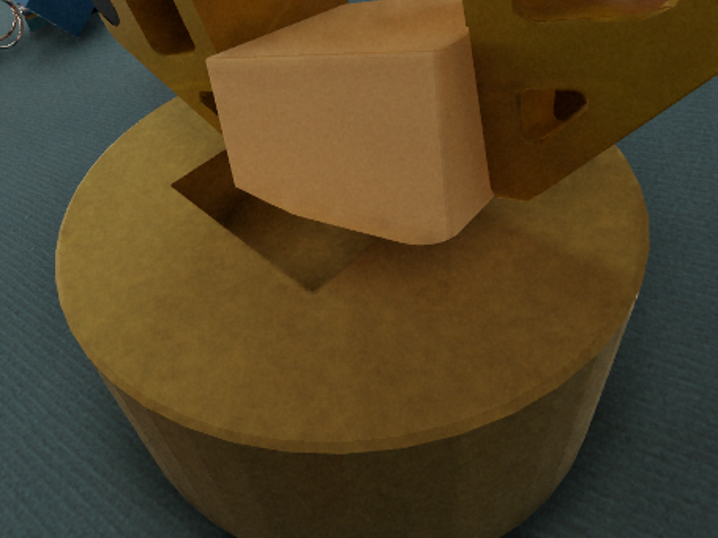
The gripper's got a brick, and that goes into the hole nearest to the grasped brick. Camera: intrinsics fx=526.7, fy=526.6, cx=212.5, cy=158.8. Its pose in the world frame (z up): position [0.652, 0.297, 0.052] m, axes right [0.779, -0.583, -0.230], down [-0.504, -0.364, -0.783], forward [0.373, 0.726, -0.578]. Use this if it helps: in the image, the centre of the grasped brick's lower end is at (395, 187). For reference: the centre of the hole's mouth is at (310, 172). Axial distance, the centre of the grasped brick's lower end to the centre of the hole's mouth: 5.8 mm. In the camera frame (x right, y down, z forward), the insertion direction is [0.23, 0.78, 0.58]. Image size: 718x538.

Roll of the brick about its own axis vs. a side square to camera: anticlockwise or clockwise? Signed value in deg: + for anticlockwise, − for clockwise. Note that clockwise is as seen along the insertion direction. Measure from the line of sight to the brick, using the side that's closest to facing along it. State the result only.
-33
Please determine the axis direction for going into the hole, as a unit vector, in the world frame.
[0.00, 0.00, -1.00]
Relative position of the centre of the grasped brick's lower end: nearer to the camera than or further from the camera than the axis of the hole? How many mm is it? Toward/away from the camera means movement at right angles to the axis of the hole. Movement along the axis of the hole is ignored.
nearer, 12.5 mm
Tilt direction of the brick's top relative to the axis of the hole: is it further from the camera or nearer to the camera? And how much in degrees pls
further, 15°
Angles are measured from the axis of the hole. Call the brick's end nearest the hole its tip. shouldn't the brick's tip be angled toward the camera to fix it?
no
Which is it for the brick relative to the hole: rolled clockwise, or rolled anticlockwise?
anticlockwise
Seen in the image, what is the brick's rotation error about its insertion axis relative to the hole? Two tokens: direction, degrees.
anticlockwise 9
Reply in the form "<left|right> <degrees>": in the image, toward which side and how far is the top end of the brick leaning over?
left 2
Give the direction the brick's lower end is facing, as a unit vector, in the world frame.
[-0.15, -0.21, -0.97]
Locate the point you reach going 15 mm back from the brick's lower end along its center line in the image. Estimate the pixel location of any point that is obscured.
(383, 88)
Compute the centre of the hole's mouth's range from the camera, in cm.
9.4 cm
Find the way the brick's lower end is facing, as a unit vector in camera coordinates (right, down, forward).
[0.22, 0.91, 0.35]
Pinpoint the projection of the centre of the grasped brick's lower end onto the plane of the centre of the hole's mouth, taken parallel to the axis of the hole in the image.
(396, 216)
